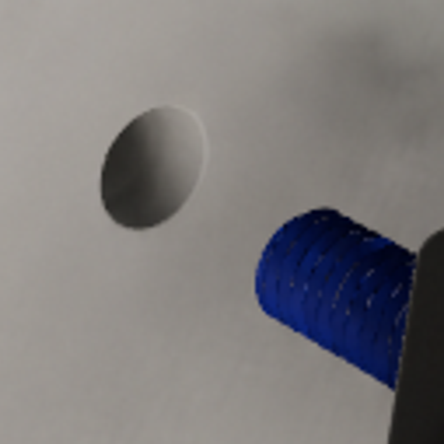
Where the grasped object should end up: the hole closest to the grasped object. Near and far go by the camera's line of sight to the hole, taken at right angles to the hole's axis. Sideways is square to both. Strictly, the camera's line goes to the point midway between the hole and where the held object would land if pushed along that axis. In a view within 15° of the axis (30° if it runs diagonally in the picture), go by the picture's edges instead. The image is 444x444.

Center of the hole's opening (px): (155,168)
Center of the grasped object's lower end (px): (301,262)

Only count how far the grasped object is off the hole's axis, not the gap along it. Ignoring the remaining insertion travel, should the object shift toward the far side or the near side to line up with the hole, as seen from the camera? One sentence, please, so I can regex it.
It should shift toward the far side.

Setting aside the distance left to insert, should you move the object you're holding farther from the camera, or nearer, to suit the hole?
Farther
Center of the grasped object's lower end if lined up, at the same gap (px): (321,262)
